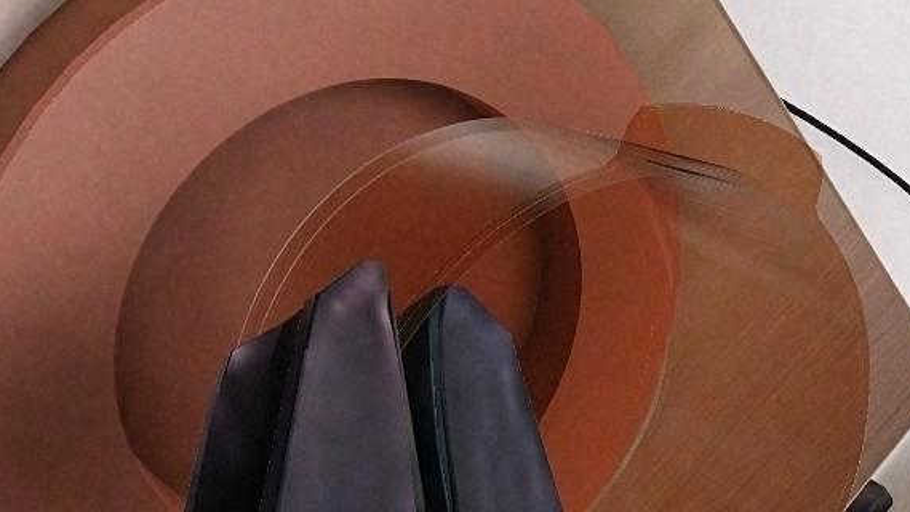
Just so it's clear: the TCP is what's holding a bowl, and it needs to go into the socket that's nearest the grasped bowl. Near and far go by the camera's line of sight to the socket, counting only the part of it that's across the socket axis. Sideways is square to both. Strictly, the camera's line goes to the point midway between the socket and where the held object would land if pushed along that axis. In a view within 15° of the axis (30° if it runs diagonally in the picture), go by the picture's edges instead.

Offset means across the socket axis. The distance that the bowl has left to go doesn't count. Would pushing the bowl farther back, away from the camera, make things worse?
Yes
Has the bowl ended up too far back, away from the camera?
Yes
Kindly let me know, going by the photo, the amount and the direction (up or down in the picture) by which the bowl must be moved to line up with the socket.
Down, 5.1 mm
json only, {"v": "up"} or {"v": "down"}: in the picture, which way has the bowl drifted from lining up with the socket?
{"v": "up"}
